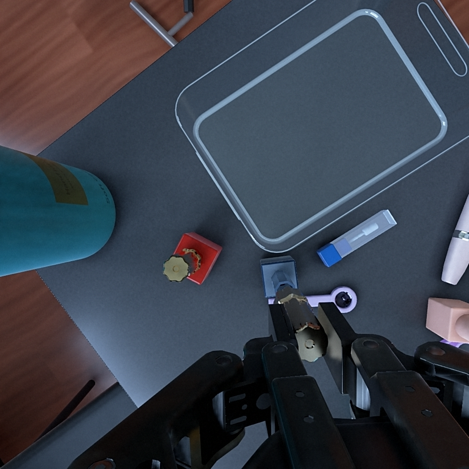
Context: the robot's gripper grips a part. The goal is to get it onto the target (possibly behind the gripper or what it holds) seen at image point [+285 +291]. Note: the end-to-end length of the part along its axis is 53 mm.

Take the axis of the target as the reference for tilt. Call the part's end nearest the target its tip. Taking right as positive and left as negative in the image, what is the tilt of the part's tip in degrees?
-4°
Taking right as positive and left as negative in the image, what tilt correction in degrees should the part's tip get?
4°
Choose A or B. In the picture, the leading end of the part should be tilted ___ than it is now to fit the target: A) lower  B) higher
A
